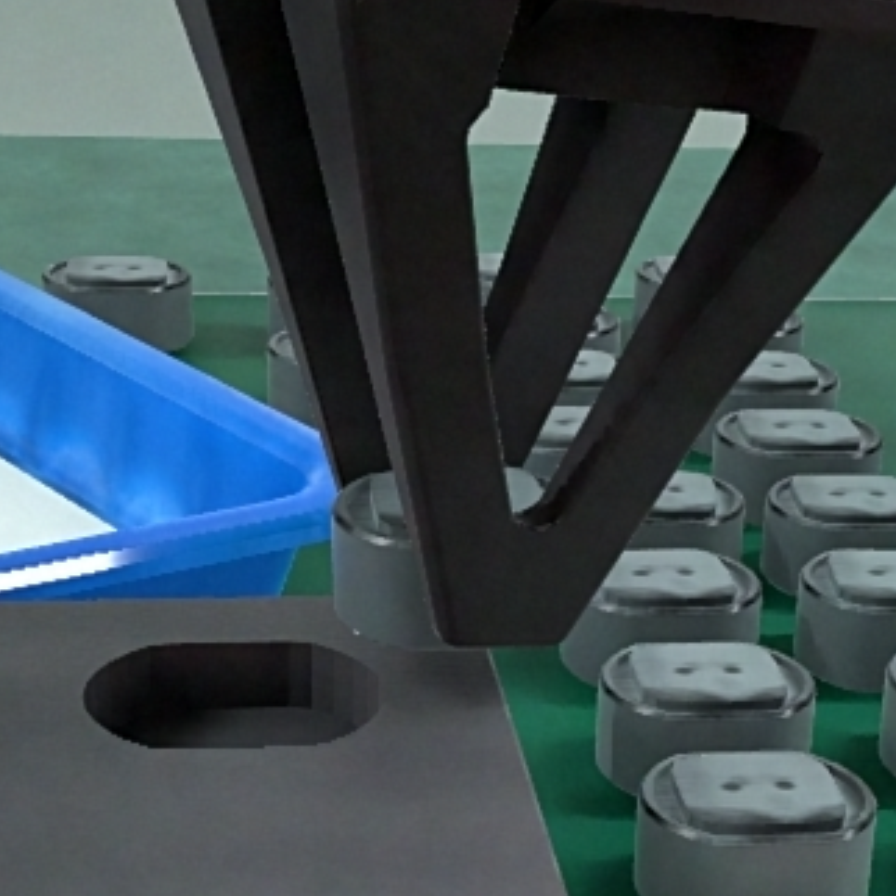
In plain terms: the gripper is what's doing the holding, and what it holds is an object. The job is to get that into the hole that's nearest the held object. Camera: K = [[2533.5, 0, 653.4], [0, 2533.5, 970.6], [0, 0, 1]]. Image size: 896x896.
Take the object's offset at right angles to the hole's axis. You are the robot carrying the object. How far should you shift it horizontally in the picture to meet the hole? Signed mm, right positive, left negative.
-25 mm
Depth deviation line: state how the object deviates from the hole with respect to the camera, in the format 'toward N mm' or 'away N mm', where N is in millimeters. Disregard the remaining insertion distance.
away 9 mm
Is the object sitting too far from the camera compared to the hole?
Yes
